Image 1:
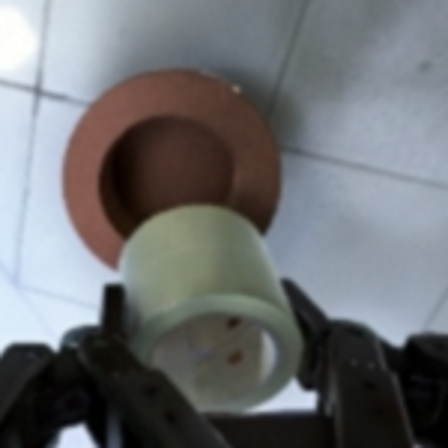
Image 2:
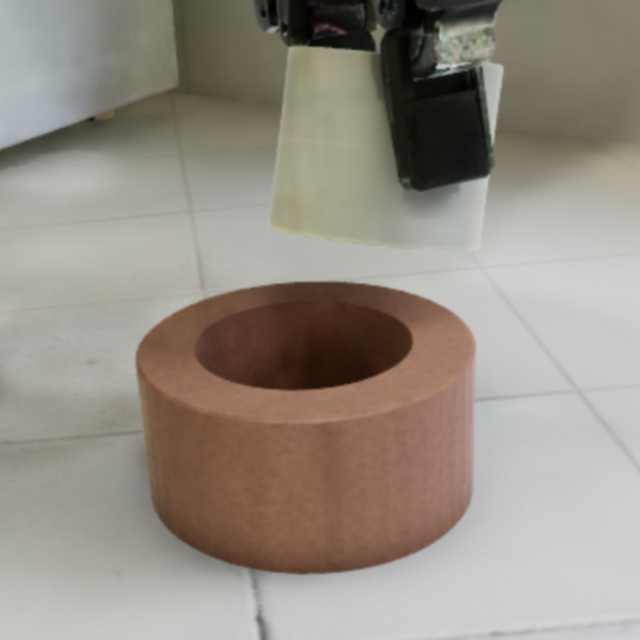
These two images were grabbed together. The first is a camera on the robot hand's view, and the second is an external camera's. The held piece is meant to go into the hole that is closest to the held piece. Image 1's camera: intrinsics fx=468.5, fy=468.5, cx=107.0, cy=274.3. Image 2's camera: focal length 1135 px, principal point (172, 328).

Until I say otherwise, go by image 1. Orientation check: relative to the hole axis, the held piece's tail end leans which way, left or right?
right
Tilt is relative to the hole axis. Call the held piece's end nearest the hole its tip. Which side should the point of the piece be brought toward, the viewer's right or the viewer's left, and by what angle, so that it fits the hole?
The viewer's right, 11.7°
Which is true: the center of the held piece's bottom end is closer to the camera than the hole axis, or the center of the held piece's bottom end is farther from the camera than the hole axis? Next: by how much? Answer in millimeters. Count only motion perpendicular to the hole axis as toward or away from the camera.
farther, 24.1 mm
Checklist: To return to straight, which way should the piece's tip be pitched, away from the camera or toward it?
The tip should be pitched 12.4° away from the camera.
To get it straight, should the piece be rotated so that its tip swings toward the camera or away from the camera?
Away from the camera
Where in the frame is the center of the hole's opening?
(166, 188)
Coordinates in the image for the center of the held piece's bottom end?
(191, 268)
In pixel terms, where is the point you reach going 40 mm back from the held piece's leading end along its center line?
(208, 344)
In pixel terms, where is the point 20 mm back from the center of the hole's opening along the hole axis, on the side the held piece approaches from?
(162, 202)
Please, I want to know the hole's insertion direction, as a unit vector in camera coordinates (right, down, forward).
[0.19, -0.41, 0.89]
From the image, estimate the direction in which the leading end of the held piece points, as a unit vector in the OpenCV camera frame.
[0.01, -0.62, 0.79]
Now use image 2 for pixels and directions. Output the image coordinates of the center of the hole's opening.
(302, 341)
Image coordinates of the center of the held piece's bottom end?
(371, 237)
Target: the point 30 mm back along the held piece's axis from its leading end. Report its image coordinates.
(386, 125)
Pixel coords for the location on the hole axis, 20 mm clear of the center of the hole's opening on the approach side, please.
(298, 271)
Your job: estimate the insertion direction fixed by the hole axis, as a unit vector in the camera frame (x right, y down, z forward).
[0.09, 0.91, 0.39]
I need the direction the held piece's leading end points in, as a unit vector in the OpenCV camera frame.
[-0.10, 0.98, 0.17]
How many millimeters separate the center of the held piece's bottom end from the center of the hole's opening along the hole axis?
21.3 mm
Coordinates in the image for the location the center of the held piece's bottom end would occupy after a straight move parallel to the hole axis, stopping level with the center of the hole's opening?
(373, 309)
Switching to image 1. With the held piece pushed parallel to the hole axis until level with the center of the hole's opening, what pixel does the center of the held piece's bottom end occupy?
(193, 248)
